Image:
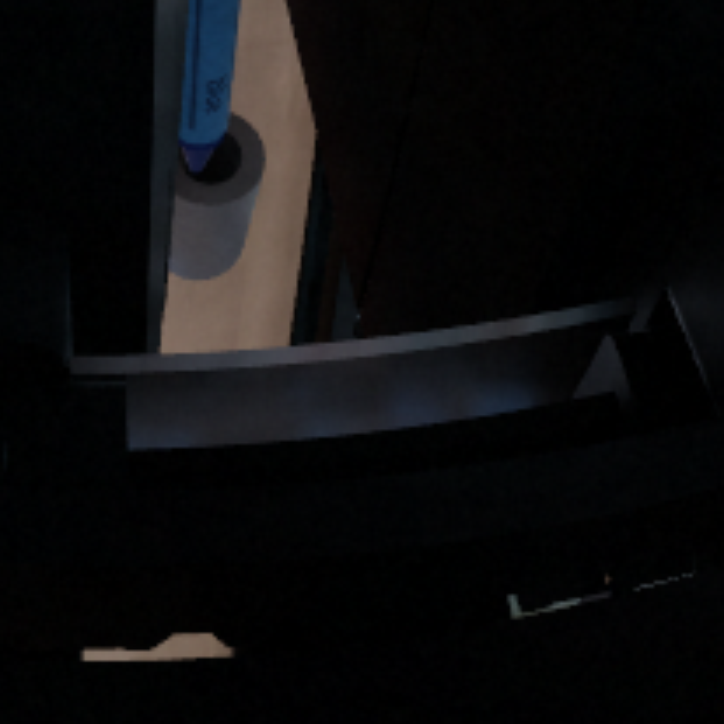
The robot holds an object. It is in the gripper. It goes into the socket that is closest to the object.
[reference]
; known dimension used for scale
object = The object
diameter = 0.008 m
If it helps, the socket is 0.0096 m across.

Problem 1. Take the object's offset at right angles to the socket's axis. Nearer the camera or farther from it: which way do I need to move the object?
Farther from it.
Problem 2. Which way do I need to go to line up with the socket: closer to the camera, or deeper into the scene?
Deeper into the scene.
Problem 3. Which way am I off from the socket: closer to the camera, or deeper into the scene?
Closer to the camera.
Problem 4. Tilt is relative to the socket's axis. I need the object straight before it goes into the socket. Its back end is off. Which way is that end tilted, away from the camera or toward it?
Away from the camera.
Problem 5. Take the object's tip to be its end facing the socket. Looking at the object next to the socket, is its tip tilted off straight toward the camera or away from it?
Its tip is tilted off toward the camera.
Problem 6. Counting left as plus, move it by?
-1.9 mm
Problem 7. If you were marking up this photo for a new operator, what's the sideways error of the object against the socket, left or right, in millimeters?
Left, 1.9 mm
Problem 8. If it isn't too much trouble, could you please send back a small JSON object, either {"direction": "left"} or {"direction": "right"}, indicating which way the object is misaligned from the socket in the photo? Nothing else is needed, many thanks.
{"direction": "left"}
